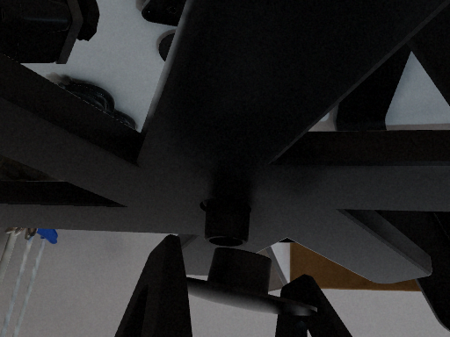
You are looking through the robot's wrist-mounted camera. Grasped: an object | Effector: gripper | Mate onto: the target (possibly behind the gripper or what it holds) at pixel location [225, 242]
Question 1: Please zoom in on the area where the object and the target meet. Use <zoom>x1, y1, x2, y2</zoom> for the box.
<zoom>170, 177, 330, 337</zoom>
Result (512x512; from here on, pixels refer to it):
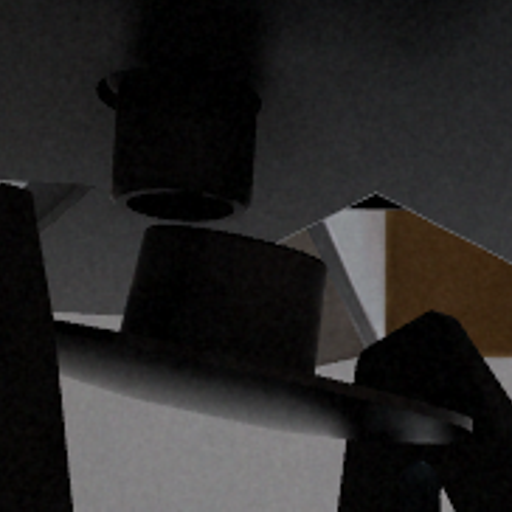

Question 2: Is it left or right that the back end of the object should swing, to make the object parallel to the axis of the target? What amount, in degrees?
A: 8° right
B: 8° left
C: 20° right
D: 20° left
A

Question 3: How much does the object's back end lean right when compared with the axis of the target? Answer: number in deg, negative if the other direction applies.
-8

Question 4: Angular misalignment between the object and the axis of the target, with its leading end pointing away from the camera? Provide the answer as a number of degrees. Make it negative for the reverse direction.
-6

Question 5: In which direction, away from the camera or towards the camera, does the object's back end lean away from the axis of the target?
Away

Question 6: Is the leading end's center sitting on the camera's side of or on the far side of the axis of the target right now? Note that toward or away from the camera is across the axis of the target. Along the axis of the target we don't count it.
Camera's side

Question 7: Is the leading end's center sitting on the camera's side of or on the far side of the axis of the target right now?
Camera's side

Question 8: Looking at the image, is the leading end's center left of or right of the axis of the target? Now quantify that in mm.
Right, 6 mm
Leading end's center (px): (236, 247)
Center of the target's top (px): (180, 207)
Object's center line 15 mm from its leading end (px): (207, 398)
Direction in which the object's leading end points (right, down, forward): [0.21, -0.92, 0.32]
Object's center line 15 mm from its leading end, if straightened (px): (227, 400)
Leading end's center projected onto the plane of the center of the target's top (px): (239, 205)
